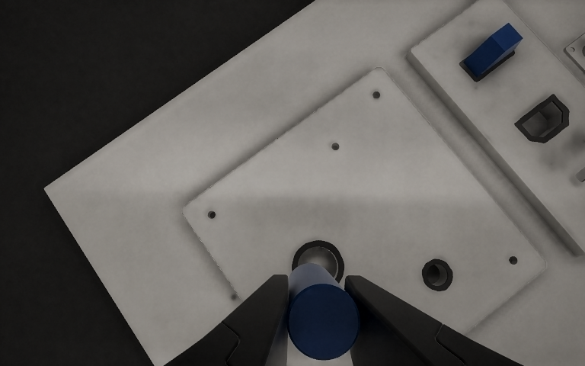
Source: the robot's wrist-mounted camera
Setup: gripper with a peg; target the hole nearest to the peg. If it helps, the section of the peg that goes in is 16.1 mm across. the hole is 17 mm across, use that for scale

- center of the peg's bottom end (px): (310,286)
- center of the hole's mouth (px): (317,267)
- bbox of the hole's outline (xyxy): [297, 246, 338, 288]
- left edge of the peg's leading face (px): (286,286)
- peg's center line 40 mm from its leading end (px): (320,312)
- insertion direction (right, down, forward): [0.03, 0.17, 0.98]
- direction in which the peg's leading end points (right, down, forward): [-0.02, 0.11, 0.99]
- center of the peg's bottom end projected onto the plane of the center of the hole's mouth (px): (308,280)
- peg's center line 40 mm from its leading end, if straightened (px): (313,301)
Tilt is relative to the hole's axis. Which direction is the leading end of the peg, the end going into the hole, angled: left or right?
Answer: left
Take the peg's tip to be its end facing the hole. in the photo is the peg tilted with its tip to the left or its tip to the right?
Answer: left
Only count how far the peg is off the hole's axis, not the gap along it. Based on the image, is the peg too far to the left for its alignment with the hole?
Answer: Yes
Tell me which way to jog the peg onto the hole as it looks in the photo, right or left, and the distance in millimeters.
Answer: Right, 3.8 millimeters
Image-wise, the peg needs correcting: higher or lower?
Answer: Higher
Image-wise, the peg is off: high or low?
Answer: Low
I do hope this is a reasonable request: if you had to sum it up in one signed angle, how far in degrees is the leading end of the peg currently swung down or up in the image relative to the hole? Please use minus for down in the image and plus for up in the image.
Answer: +4°
